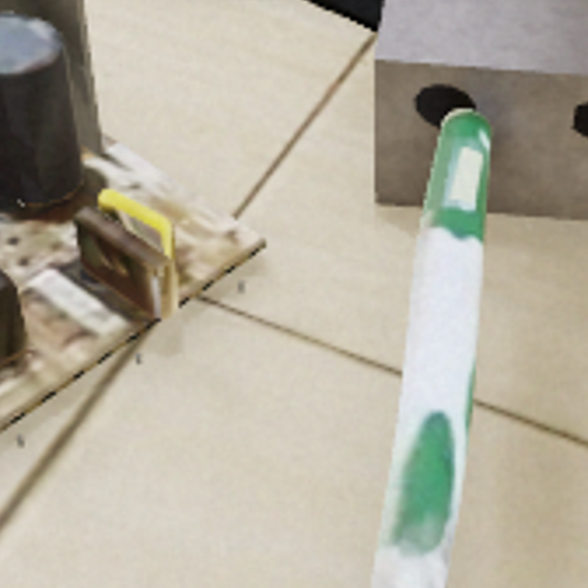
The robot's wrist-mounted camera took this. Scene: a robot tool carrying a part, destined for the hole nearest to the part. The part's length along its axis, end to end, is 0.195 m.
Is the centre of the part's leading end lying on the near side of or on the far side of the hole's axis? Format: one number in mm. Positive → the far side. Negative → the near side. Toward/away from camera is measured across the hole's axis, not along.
+2.0

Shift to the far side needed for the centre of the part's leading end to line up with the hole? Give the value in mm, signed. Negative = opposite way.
-2.0

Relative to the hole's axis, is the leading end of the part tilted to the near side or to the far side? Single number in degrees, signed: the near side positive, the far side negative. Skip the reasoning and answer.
+1

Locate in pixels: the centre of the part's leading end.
[467, 127]

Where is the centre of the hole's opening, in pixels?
[445, 107]

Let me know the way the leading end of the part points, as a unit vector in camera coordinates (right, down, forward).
[0.10, -0.83, 0.55]

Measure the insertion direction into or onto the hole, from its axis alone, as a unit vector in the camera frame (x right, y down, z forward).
[0.09, -0.82, 0.56]

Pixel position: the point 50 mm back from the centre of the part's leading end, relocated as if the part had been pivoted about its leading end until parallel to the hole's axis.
[451, 283]

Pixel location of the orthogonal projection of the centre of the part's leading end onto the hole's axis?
[444, 116]

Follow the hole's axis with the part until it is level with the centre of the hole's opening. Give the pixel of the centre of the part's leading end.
[468, 118]
